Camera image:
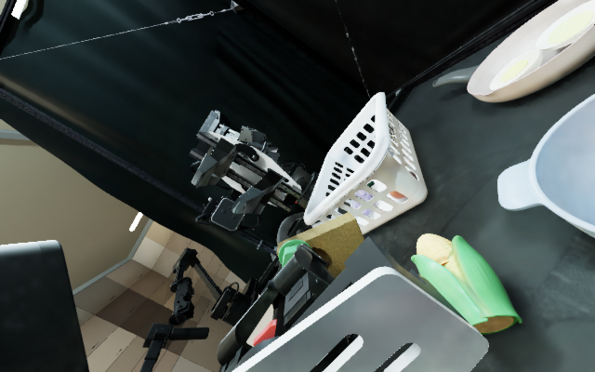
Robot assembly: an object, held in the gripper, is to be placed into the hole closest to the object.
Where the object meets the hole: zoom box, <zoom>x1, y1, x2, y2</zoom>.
<zoom>230, 170, 360, 300</zoom>
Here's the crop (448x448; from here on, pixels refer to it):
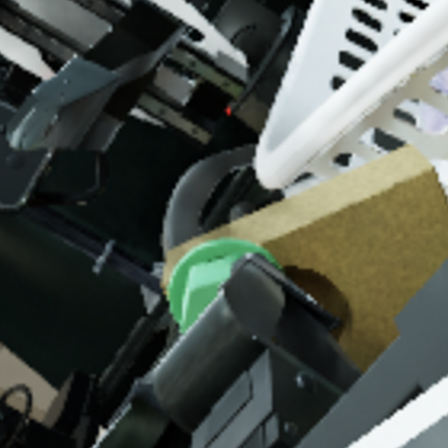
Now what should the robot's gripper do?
Tilt the object's rear end 4 degrees nearer to the camera, pivoting on its leading end. Shift the object 16.1 mm to the right and 16.4 mm further from the camera. Then push it straight in.
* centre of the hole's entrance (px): [288, 327]
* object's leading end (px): [228, 291]
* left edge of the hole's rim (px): [223, 334]
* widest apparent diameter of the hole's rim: 130 px
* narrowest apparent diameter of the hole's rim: 118 px
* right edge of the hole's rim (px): [352, 319]
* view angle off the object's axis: 34 degrees
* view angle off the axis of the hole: 33 degrees
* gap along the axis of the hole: 4.6 mm
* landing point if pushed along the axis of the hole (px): [228, 282]
